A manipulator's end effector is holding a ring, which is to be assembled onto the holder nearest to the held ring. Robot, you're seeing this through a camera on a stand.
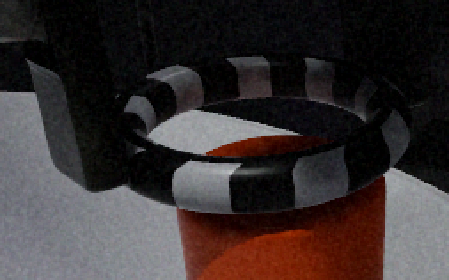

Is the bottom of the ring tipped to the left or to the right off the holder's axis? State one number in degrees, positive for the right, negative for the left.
0

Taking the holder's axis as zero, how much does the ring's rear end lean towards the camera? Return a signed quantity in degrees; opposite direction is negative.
0

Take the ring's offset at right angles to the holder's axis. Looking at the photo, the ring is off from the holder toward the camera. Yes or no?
No

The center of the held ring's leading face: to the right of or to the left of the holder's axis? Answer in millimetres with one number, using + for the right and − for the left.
-4

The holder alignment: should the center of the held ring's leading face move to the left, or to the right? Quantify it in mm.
right, 4 mm

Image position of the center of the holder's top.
(280, 172)

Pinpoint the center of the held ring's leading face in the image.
(257, 147)

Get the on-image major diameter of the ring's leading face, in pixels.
294 px

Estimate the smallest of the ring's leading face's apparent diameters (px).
127 px

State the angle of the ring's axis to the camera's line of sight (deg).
64°

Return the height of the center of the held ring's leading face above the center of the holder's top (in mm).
2 mm

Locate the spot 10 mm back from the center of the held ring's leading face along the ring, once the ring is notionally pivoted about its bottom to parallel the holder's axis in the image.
(254, 100)

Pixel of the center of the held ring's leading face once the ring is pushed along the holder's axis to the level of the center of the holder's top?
(258, 154)
